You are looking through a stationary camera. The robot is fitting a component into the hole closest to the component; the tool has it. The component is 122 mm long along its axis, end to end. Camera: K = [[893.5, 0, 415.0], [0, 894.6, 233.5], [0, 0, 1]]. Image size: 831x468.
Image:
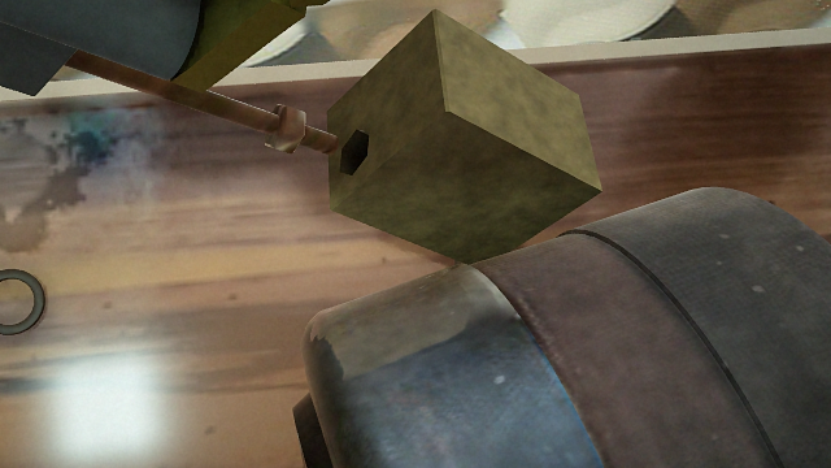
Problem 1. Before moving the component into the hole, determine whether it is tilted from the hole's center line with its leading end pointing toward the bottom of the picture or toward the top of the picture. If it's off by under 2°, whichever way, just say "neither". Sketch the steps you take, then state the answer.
Leading end at (333, 145)
50 mm back along its center line: (112, 69)
If it were straight, that would be at (119, 49)
The difference has a component of 20.5 px toward the bottom of the picture
At about 5.27 px/mm, that's 20.5 / 5.27 = 3.9 mm
Its back end leans asin(3.9 / 50) = 4° that way, so its leading end points toward the top of the picture
=> Up
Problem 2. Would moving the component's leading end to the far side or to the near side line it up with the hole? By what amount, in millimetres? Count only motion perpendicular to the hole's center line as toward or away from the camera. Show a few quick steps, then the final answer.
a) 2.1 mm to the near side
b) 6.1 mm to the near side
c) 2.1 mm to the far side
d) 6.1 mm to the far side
Leading end at (333, 145), hole at (354, 152)
Gap along the axis ≈ 2.1 mm
Pushed straight in, it lands at (341, 149)
Its miss has a component of 13.2 px to the far side
Scale that way ≈ 2.17 px/mm
Offset = 13.2 / 2.17 = 6.1 mm
=> b
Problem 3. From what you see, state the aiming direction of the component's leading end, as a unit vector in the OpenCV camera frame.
[0.79, 0.23, 0.57]
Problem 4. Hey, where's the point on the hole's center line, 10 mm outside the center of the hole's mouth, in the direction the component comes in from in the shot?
(316, 135)
